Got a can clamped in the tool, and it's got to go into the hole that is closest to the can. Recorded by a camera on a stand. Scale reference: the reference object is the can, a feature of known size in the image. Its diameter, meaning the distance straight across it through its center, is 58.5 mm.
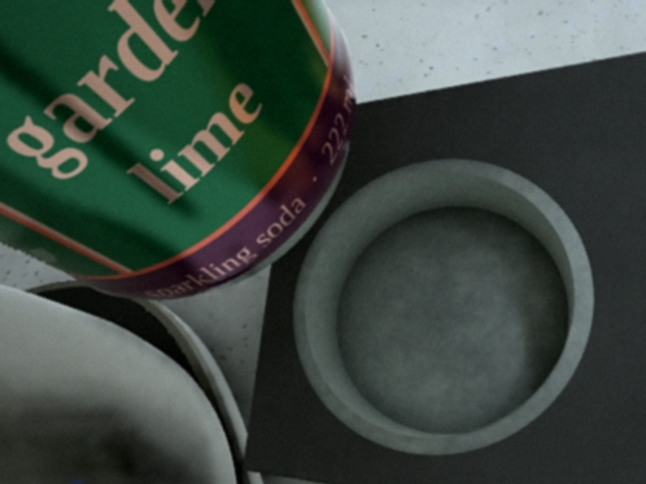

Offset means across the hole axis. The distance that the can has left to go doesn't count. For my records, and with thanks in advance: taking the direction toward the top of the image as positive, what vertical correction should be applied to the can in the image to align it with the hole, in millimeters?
-18.4 mm

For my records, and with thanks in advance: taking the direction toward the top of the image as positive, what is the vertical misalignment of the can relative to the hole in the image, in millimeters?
+18.4 mm

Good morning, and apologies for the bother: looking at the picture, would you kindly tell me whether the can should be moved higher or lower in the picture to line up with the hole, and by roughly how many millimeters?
Lower, by 18.4 mm

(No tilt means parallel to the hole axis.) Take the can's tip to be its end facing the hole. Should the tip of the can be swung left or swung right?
It should be swung right.

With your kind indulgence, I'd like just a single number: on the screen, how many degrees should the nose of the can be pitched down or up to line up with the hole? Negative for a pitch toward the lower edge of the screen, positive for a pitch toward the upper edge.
+5°

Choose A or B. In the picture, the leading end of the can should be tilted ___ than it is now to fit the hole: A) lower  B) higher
B

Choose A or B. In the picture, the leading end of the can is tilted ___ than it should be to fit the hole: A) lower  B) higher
A

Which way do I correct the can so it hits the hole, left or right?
right

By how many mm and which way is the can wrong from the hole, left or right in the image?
28.6 mm left

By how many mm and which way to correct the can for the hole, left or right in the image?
28.6 mm right
